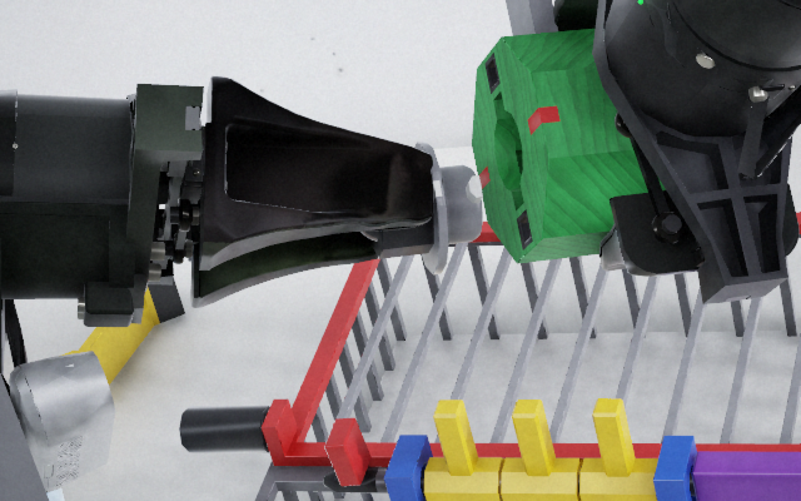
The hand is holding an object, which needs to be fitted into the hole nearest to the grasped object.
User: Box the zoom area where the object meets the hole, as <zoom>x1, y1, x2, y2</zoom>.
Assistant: <zoom>290, 70, 630, 410</zoom>
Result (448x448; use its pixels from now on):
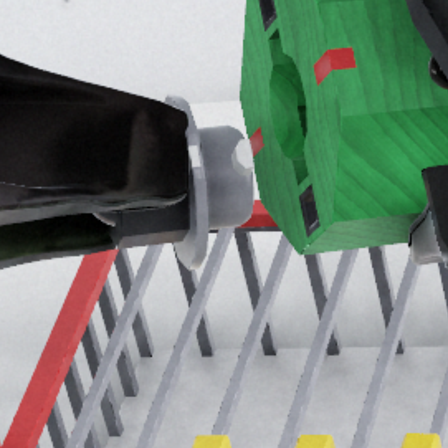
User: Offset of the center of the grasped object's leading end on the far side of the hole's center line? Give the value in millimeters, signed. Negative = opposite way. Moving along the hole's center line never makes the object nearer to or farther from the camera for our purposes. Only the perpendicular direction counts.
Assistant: -5
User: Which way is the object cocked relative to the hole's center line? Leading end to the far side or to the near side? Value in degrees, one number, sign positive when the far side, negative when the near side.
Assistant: -6
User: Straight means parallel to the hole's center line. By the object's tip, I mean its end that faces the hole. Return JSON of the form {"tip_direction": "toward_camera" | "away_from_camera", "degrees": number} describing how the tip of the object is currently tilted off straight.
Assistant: {"tip_direction": "toward_camera", "degrees": 6}
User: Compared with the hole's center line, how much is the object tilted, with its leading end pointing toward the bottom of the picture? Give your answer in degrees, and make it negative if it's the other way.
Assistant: 0
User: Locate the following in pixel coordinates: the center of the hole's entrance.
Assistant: (288,106)
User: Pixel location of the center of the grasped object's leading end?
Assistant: (243,174)
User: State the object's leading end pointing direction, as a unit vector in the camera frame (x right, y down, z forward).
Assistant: [0.98, -0.12, 0.18]
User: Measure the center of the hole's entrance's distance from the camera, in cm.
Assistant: 75.3 cm
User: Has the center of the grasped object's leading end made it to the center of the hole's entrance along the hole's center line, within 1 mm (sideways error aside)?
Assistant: no
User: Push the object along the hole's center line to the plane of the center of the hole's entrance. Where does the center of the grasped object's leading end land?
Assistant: (302,167)
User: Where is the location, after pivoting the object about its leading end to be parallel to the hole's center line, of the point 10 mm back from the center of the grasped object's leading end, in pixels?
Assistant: (203,179)
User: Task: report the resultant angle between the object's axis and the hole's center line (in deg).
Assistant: 6°
